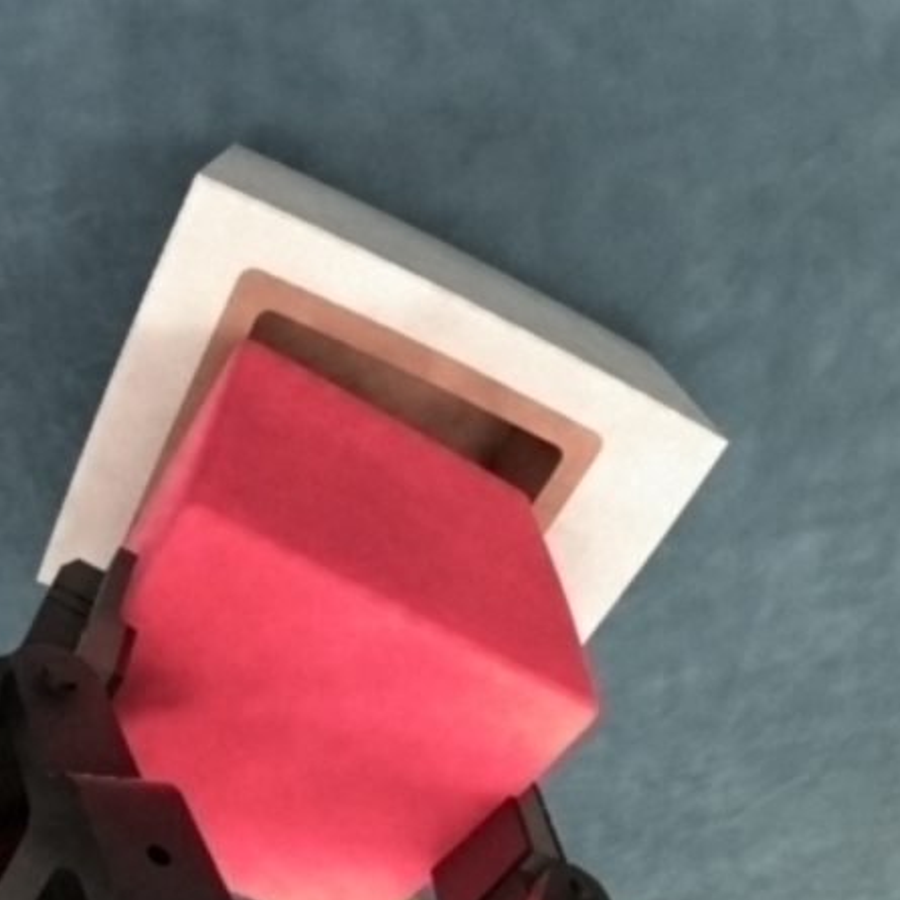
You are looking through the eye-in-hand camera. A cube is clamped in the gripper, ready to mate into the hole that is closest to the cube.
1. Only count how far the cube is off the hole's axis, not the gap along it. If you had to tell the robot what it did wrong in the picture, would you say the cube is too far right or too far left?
I'd say it's too far left.

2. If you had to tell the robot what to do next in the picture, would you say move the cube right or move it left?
I'd say move it right.

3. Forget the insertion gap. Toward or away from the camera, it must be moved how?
Toward the camera

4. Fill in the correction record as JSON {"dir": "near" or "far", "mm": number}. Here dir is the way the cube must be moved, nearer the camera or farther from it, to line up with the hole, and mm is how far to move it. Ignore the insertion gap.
{"dir": "near", "mm": 5}

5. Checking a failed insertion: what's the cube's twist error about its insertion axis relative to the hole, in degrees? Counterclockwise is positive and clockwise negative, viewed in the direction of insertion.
-5°

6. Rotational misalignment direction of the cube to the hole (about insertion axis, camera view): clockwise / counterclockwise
clockwise
